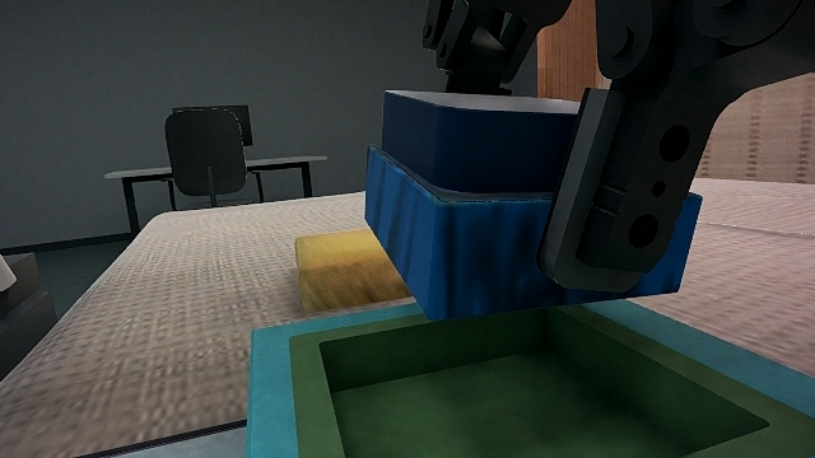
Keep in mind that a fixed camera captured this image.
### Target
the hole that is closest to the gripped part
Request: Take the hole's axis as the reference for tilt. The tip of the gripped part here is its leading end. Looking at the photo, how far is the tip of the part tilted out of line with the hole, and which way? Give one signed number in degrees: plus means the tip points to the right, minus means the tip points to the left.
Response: -9°
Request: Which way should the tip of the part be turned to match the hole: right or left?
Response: Right
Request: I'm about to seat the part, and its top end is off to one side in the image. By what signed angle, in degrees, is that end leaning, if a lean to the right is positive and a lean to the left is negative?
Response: 9°
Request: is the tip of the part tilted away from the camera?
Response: yes
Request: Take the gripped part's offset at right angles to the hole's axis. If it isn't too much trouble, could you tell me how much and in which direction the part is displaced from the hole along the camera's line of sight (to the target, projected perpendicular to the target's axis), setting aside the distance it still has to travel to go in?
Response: 37.9 mm away from the camera
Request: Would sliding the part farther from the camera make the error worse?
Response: Yes
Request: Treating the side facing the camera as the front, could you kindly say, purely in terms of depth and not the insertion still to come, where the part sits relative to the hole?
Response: Behind it
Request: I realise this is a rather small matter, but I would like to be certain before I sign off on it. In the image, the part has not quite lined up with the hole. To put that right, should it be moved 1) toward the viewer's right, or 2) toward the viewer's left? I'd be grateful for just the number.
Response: 2
